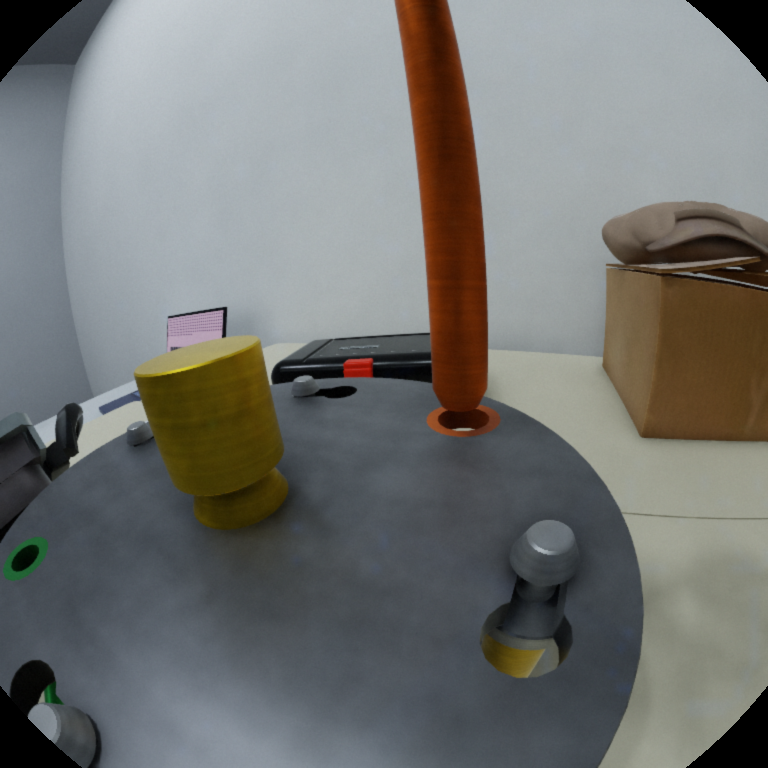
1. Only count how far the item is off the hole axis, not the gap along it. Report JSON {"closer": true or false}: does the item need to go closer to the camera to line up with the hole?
{"closer": false}

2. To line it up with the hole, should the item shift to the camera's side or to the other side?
the other side

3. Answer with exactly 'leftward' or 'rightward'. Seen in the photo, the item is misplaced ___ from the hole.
leftward

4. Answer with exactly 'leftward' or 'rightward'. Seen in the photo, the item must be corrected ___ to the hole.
rightward

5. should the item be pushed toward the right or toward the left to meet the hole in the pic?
toward the right
